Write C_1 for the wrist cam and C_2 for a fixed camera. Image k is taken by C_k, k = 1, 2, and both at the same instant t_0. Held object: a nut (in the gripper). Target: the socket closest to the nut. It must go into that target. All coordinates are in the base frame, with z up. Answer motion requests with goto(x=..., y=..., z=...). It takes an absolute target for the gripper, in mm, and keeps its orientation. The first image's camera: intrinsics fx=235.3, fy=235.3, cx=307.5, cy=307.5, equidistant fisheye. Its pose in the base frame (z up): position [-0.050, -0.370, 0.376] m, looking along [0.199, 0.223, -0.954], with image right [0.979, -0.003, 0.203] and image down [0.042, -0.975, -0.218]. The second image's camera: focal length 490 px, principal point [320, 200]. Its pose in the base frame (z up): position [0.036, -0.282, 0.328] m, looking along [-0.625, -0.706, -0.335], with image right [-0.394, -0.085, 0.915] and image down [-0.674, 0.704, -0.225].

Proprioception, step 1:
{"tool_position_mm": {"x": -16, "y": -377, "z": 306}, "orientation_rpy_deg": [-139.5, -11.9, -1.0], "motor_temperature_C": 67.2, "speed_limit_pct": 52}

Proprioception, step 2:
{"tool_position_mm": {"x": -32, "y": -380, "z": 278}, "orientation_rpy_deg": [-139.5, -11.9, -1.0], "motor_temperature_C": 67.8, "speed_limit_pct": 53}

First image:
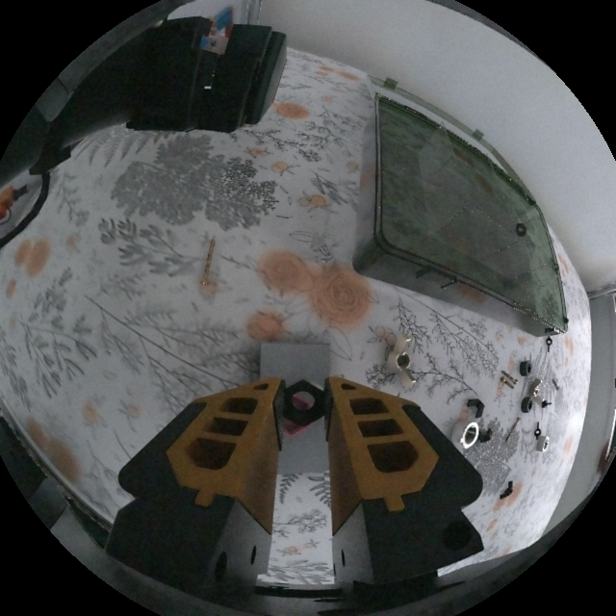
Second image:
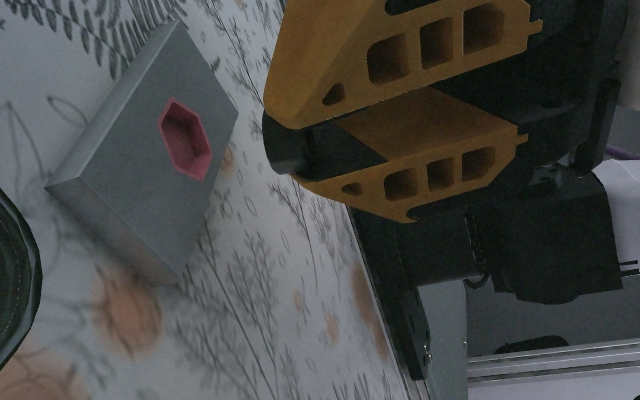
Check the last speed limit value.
53%

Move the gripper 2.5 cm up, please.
goto(x=-32, y=-380, z=303)

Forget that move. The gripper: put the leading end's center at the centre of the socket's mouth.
goto(x=-33, y=-395, z=245)
